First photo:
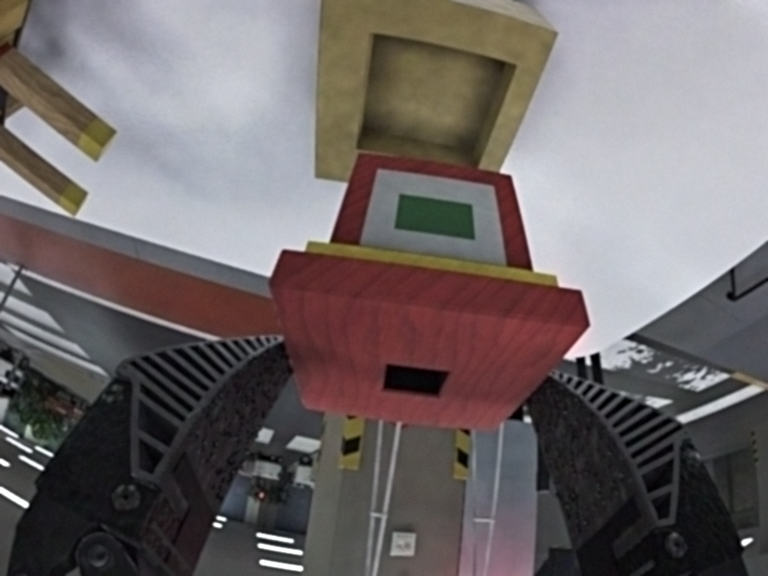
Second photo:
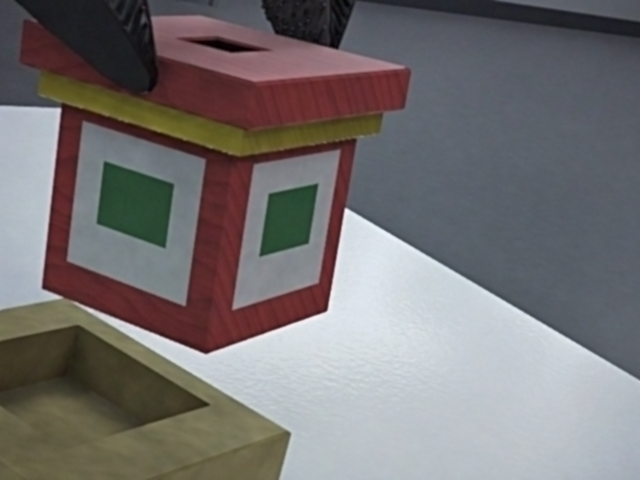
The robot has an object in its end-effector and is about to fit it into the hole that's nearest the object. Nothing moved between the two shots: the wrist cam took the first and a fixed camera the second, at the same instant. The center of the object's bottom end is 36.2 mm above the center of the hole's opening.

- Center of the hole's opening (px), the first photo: (430, 107)
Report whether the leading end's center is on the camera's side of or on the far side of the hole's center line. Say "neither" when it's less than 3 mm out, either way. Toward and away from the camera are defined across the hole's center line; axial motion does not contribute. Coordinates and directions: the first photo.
Far side
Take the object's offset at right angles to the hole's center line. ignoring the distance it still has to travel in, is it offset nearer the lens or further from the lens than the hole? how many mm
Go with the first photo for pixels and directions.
further from the lens, 29.5 mm
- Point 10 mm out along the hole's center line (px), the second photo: (78, 348)
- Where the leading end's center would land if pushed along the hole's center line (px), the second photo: (159, 423)
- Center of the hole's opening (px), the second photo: (72, 380)
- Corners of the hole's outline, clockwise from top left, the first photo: (369, 32), (517, 64), (476, 172), (355, 149)
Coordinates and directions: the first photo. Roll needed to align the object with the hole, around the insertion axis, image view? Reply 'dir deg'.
cw 4
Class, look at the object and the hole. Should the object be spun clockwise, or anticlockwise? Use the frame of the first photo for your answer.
clockwise
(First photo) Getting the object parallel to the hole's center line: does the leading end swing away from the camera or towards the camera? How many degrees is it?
Towards, 6°
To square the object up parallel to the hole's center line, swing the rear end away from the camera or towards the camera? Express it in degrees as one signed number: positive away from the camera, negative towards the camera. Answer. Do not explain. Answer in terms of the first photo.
6
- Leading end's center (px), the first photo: (425, 220)
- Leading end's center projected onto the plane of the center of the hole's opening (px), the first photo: (428, 164)
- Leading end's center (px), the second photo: (187, 301)
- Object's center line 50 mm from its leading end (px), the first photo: (418, 328)
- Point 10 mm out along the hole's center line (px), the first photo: (429, 119)
